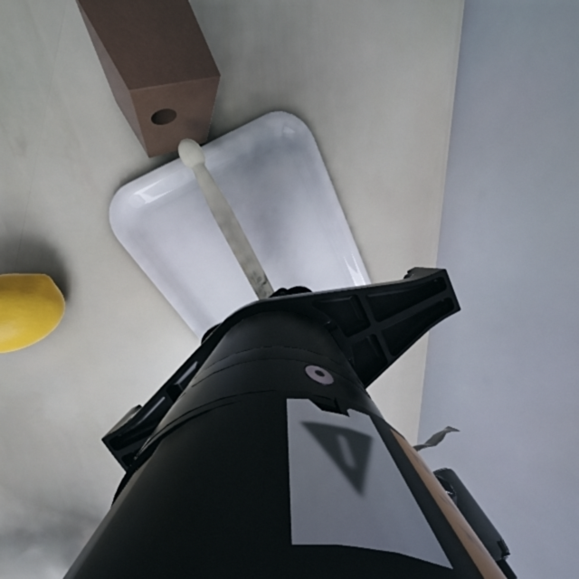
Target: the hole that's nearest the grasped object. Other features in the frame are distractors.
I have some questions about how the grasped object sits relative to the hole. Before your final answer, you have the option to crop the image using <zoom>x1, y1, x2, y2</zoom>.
<zoom>120, 60, 280, 220</zoom>
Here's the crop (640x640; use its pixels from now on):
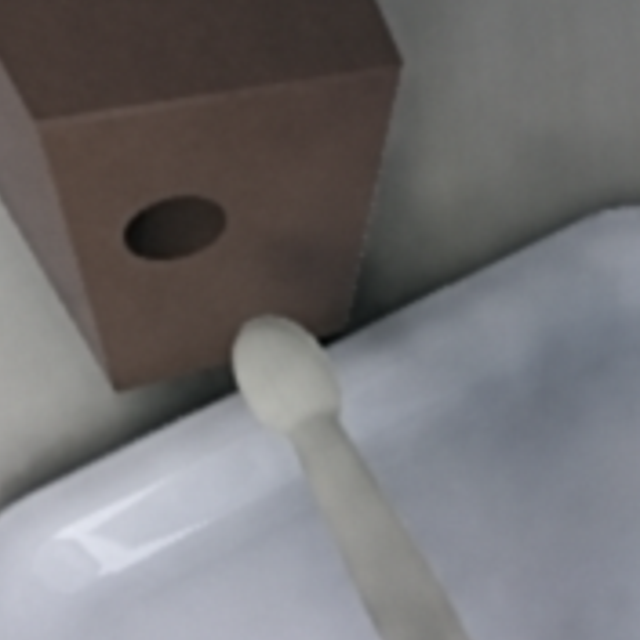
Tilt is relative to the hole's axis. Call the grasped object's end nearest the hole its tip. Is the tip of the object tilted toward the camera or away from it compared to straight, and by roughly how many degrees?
Away from the camera, 3°
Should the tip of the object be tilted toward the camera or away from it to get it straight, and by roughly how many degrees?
Toward the camera, 3°
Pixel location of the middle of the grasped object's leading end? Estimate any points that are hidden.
(257, 322)
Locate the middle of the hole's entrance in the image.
(176, 229)
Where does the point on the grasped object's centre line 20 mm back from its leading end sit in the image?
(324, 448)
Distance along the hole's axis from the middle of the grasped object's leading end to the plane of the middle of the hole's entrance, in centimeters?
1.49 cm
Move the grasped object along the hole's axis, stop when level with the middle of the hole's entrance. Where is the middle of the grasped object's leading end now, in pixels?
(202, 218)
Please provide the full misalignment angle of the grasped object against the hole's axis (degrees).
3
